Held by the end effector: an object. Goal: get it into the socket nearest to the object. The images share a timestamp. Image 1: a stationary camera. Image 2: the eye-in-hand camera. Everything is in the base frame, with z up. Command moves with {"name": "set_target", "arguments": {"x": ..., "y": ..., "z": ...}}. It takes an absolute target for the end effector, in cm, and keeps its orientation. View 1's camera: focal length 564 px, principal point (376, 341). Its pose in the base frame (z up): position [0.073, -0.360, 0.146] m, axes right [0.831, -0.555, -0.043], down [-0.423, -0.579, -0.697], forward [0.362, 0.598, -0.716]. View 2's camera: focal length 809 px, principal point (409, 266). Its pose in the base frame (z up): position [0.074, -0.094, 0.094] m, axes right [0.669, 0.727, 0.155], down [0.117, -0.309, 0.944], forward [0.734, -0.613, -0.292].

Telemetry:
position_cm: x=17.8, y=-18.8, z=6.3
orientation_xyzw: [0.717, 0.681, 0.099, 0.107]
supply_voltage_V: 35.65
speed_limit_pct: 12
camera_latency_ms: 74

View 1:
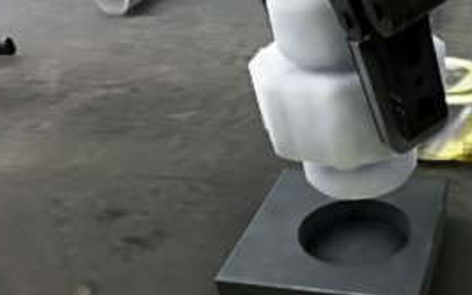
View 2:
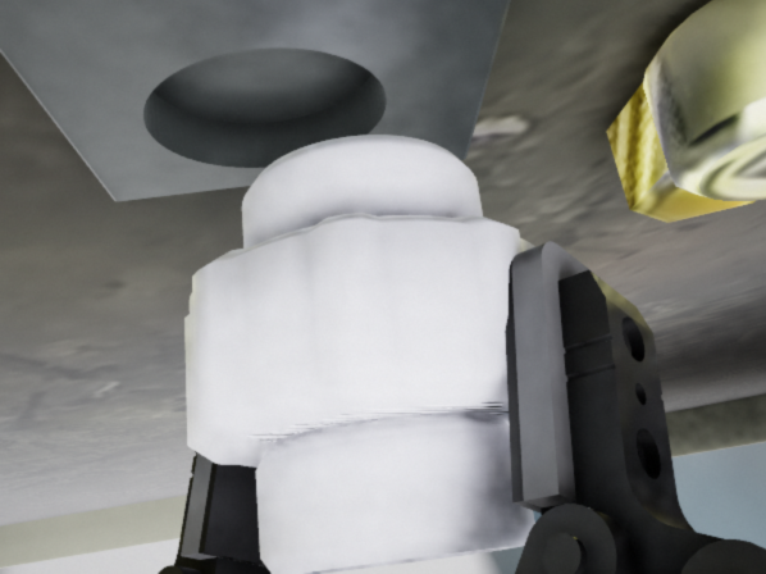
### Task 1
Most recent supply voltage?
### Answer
35.65 V
